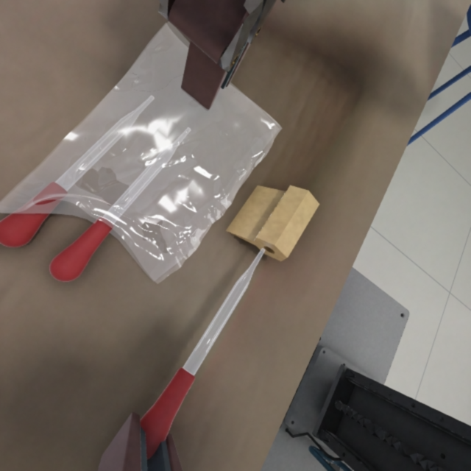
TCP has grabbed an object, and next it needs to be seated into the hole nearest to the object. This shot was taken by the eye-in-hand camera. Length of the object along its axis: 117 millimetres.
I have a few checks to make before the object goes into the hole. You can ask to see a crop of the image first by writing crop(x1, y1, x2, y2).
crop(220, 220, 320, 320)
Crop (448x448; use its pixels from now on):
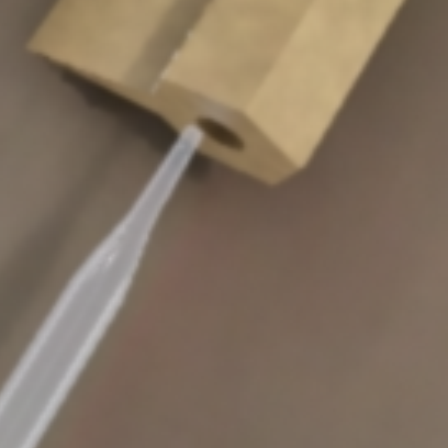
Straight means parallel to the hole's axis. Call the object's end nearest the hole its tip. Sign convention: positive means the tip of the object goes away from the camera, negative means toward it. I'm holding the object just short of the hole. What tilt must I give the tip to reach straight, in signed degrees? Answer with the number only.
-7
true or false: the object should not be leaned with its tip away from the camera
true
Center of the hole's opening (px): (220, 133)
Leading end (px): (194, 131)
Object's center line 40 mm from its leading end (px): (39, 382)
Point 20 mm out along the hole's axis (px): (143, 257)
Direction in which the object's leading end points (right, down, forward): [0.52, -0.75, 0.40]
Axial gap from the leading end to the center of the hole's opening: 1 mm
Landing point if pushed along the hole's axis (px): (198, 125)
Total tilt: 7°
